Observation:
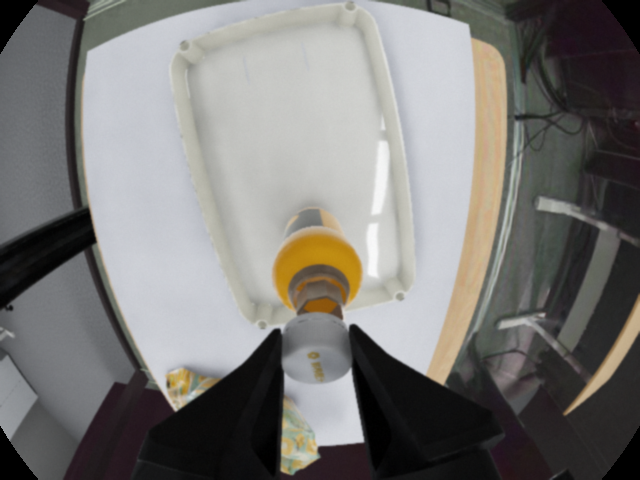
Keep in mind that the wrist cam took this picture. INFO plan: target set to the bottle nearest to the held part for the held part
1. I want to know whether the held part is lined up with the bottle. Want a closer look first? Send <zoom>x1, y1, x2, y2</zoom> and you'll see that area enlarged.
<zoom>270, 270, 400, 400</zoom>
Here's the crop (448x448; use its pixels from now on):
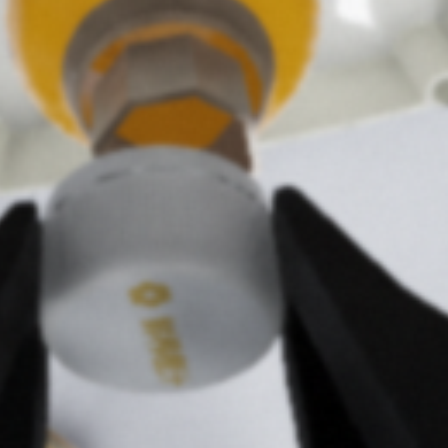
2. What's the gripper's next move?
Swing the held part's rear end 7 degrees toward the camera, pivoting on its leading end. Shift the held part 4 mm right and 2 mm toward the camera. Then push it straight on.
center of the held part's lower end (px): (156, 224)
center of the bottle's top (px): (178, 160)
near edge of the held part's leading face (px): (148, 144)
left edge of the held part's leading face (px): (43, 230)
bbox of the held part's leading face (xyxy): [42, 143, 269, 291]
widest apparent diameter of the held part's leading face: 228 px
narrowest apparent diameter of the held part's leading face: 146 px
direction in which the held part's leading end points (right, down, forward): [-0.05, -0.46, 0.88]
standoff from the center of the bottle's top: 12 mm
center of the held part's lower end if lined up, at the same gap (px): (183, 213)
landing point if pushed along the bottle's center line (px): (153, 171)
